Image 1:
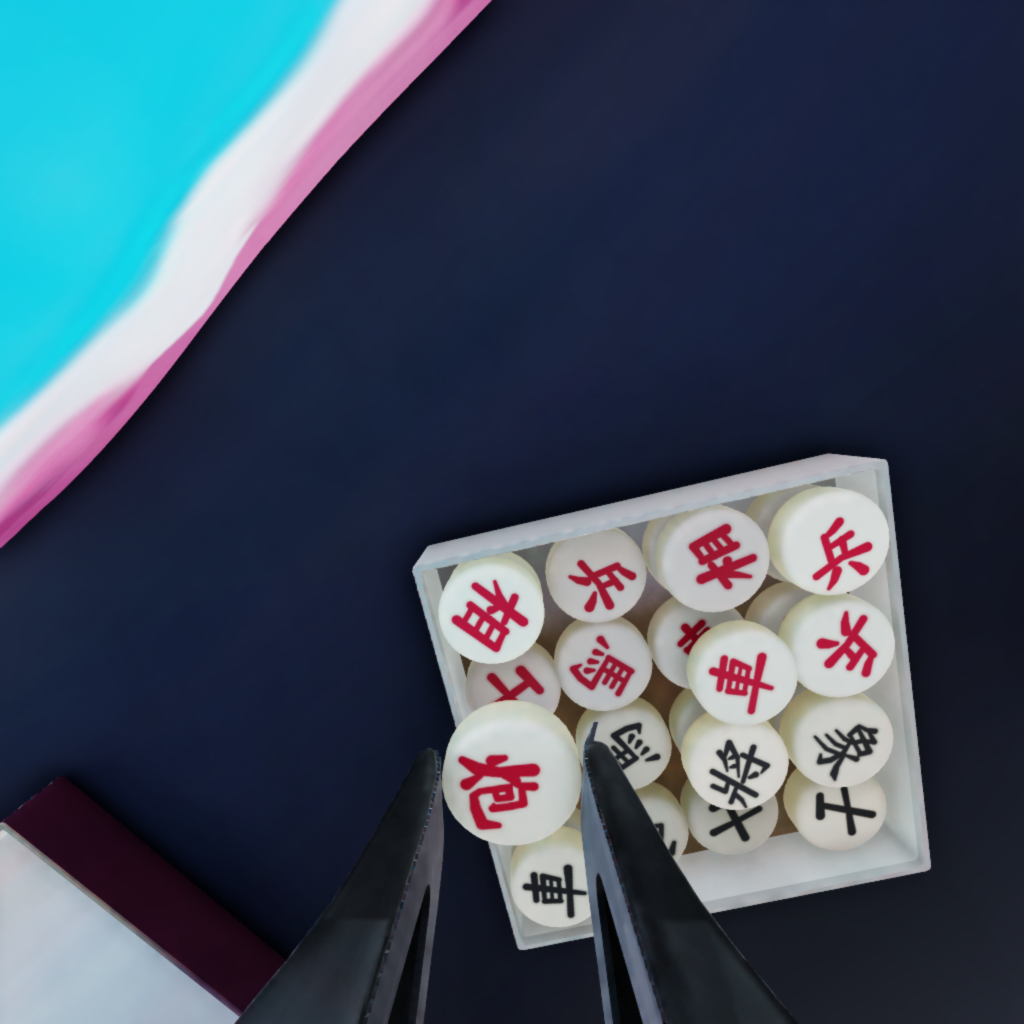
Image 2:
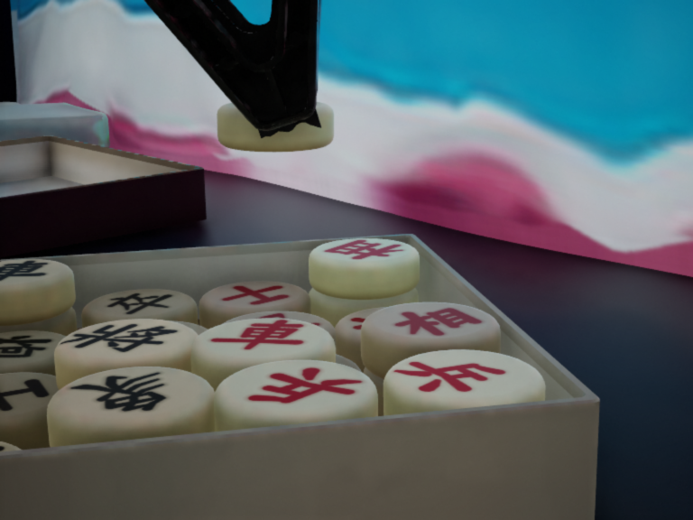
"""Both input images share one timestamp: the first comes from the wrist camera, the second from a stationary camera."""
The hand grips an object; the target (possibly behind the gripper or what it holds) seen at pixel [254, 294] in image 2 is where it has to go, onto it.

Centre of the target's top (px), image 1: [512, 693]
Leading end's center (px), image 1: [512, 756]
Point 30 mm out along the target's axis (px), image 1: [512, 766]
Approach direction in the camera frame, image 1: [0.00, -0.17, 0.98]
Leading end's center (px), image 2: [276, 144]
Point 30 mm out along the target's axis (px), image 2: [249, 169]
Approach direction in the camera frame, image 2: [0.02, 0.97, 0.25]
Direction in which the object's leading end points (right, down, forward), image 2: [0.00, 0.97, 0.25]
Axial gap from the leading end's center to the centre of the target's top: 35.6 mm
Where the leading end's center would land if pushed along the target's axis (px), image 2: [281, 293]
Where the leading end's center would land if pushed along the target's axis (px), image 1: [512, 672]
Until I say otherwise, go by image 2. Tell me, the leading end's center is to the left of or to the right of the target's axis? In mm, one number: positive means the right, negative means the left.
6.2
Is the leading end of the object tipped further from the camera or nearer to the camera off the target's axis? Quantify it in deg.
0°
